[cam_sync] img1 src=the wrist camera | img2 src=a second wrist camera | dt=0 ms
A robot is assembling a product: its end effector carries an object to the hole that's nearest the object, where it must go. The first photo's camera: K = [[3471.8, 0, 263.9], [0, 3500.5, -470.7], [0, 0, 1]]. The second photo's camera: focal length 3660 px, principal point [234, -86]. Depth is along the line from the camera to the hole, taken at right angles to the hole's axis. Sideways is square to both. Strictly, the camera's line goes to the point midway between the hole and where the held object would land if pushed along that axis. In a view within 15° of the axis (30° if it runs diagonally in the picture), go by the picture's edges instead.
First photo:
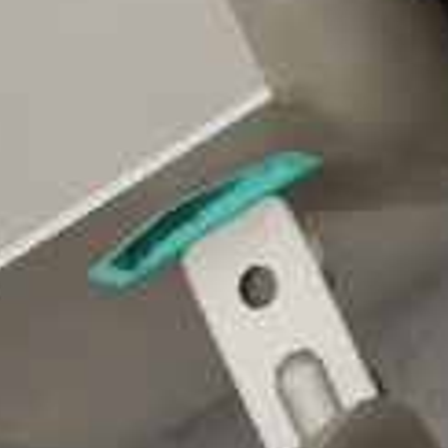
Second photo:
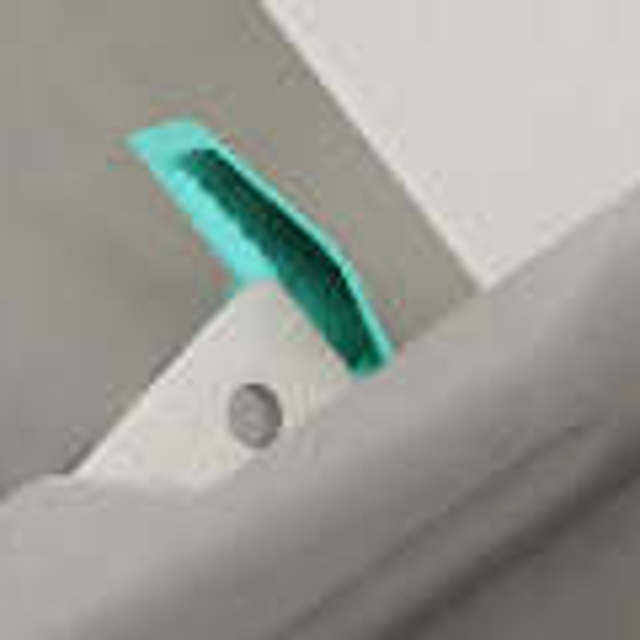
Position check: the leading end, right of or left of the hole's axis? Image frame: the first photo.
right
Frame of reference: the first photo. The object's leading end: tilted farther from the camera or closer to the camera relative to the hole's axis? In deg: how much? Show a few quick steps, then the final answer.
If it were straight, the object would be seen about 72° from end-on
It's seen about 72° from end-on
Its back end leans 72 - 72 = 0°
Answer: 0 deg
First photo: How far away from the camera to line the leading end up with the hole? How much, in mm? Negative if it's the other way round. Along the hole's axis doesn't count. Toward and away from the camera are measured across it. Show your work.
The first photo: leading end at [229, 216], hole at [194, 215]
The second photo: leading end at [317, 335], hole at [288, 267]
Let g be the gap along the axis, d the offset away from the first photo's camera, and s the offset to the right in the first photo
s ≈ 1.6 mm
In the first photo it looks 0.8 mm out along the axis: 0.95 g + 0.31 d = 0.8
In the second photo it looks 2.3 mm across the axis (right is positive): -0.61 d + 0.8 s = 2.3
Solving: g = 1.4 mm, d = -1.7 mm
Answer: 1.7
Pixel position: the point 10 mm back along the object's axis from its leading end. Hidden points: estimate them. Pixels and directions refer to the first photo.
[310, 389]
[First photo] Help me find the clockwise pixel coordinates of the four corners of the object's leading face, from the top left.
[171, 248], [278, 181], [287, 184], [181, 251]
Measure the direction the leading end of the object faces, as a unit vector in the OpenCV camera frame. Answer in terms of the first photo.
[-0.42, -0.78, 0.46]
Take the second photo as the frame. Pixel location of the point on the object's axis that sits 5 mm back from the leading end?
[231, 433]
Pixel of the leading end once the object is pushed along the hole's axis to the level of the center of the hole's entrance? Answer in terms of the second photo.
[340, 309]
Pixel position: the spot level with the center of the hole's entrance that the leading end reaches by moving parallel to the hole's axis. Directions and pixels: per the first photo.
[218, 193]
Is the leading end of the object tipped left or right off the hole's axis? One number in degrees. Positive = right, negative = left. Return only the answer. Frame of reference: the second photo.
0
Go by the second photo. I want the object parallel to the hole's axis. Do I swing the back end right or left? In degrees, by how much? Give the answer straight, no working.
0 deg
